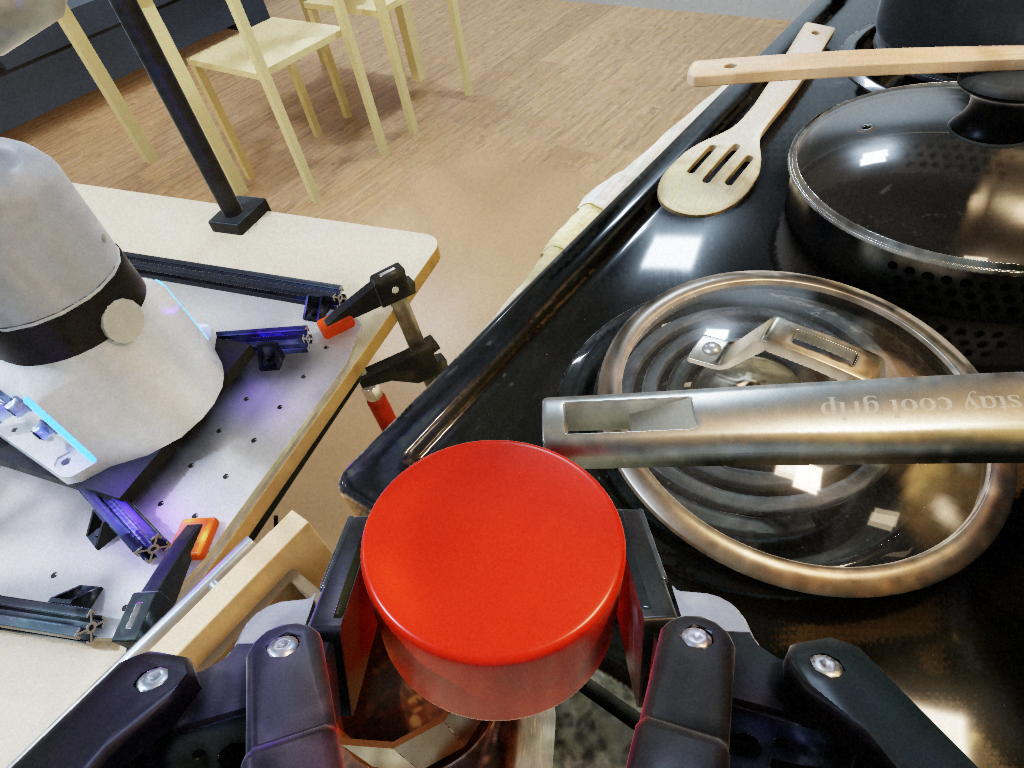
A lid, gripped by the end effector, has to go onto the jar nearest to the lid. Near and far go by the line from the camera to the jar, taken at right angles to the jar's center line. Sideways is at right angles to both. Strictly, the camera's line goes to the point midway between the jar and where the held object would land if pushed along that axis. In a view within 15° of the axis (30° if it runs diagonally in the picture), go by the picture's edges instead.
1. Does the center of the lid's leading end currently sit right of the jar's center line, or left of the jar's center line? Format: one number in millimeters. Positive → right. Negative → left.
27

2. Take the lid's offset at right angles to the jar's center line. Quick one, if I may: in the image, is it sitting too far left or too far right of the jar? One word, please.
right

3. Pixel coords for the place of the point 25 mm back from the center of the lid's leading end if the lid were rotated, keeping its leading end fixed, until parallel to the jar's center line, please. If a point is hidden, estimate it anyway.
(478, 552)

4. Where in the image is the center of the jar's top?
(389, 641)

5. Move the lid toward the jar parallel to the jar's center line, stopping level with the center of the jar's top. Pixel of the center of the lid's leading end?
(506, 625)

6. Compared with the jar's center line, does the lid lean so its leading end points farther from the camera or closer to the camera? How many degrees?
0°

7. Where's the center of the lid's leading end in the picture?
(497, 601)

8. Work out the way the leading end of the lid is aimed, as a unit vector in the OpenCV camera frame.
[0.01, 0.73, 0.68]

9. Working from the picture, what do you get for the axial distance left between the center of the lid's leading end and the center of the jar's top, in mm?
15 mm

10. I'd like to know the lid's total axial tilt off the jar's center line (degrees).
9°
